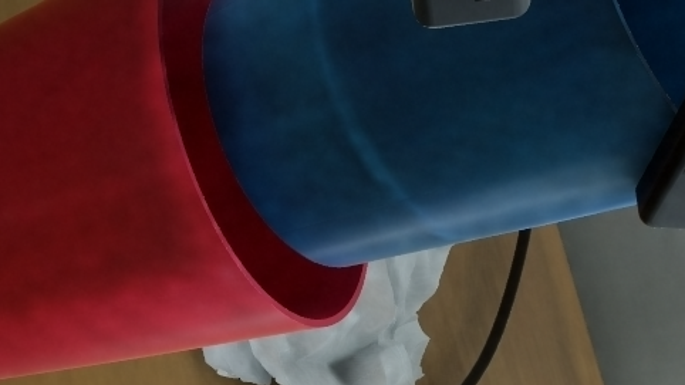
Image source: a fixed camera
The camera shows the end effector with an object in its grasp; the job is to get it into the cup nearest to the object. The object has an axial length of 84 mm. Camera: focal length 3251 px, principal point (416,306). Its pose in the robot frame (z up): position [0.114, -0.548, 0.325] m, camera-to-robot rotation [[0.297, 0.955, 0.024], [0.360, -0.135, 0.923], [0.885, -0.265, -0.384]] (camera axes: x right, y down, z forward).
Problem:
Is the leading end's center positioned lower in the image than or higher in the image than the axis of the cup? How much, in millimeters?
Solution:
lower, 1.0 mm
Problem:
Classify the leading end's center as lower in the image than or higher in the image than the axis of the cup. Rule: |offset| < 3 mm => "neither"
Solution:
neither
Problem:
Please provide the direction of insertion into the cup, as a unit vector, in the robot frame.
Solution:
[0.00, 0.00, -1.00]
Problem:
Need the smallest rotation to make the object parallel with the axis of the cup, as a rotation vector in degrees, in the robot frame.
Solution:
[-6, 3, 0]
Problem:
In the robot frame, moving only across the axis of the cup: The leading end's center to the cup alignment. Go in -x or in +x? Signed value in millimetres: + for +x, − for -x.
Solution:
-0.9
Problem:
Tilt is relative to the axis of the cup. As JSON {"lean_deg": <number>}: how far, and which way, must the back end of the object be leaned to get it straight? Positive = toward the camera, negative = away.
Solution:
{"lean_deg": -6}
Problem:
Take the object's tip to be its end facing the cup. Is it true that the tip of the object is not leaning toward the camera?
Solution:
Yes
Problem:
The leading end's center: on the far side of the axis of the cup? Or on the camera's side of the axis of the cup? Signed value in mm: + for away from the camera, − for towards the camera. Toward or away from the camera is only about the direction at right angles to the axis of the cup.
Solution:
+0.7
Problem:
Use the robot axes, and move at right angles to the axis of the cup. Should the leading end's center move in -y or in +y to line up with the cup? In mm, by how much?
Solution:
-y, 0.7 mm
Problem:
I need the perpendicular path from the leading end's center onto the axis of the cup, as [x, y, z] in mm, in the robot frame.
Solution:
[-0.9, -0.7, 0.0]
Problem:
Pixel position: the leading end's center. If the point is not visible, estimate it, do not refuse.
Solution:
(295,119)
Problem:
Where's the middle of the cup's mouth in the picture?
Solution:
(269,122)
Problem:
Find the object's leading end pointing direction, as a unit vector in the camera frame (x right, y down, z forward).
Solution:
[-0.82, 0.30, 0.48]
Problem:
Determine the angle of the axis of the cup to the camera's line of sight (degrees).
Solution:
66°
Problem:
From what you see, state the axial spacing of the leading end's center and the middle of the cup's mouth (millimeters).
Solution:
4.8 mm
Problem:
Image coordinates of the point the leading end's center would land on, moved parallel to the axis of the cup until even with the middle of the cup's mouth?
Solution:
(272,127)
